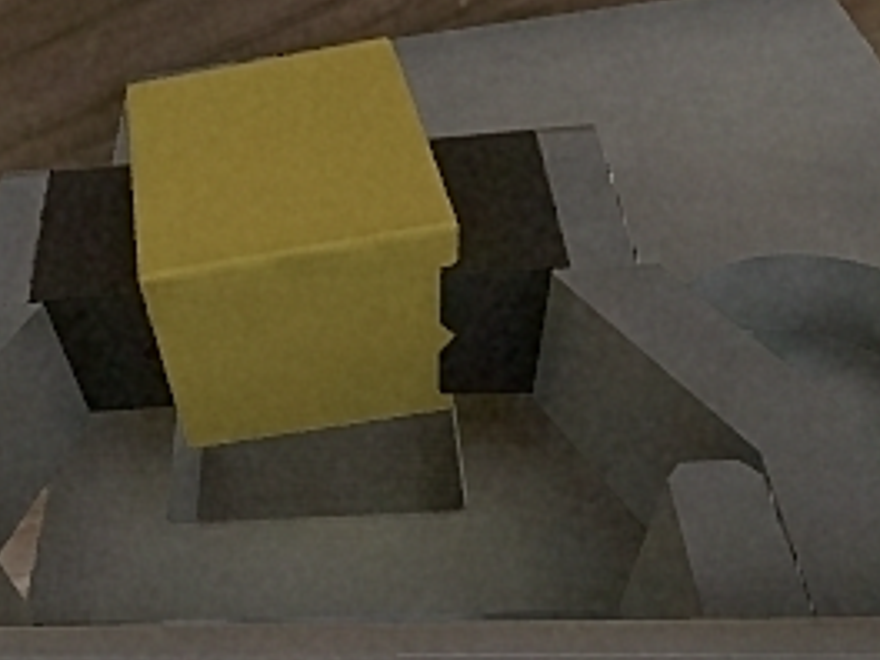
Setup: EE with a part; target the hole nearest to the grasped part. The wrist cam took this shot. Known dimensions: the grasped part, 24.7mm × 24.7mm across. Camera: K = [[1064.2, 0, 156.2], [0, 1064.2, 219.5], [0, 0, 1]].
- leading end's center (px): (299, 326)
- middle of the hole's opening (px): (311, 397)
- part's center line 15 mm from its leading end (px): (285, 224)
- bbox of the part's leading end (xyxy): [170, 218, 455, 451]
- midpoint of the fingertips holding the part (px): (290, 185)
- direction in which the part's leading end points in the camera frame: [0.18, 0.68, 0.71]
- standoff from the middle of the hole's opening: 0.0089 m
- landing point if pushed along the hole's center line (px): (311, 383)
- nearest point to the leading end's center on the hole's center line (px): (298, 340)
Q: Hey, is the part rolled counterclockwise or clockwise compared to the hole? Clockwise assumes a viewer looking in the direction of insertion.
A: counterclockwise
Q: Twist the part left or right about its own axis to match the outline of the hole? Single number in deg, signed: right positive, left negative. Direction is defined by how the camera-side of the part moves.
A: -8
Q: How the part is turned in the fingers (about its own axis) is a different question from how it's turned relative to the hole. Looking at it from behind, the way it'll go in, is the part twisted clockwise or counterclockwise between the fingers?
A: counterclockwise
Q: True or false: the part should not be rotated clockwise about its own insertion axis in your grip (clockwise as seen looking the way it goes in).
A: False
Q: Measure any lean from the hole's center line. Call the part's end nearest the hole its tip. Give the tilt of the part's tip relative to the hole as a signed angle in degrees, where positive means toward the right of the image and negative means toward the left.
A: -3°
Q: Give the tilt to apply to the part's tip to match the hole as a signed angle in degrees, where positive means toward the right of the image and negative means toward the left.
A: +3°
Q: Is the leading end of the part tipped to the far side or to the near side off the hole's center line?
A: far side
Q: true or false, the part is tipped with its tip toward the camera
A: false
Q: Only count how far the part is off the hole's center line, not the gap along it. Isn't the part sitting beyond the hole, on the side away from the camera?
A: Yes
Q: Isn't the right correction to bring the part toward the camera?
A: Yes
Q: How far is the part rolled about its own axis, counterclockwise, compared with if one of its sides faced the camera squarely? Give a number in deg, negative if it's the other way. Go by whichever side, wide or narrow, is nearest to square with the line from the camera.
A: 3
